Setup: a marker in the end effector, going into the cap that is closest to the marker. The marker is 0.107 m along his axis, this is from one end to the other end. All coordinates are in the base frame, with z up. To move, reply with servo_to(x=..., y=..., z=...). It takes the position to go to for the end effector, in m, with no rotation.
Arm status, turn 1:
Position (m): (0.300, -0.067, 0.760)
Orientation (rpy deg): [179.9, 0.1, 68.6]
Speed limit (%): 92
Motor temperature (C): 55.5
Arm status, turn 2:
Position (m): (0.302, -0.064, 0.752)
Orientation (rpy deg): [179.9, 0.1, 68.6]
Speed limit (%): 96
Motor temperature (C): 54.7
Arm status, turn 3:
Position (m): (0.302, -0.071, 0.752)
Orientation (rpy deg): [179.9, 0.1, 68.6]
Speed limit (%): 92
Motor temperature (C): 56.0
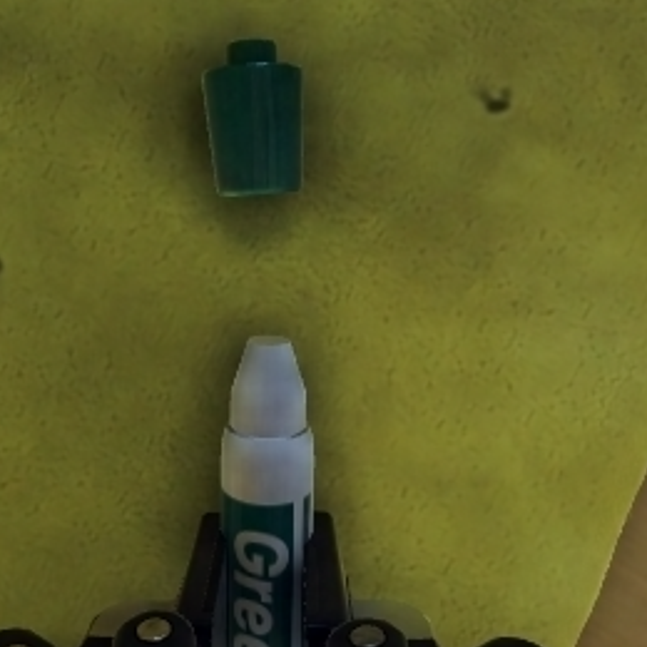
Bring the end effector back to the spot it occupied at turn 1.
servo_to(x=0.300, y=-0.067, z=0.760)
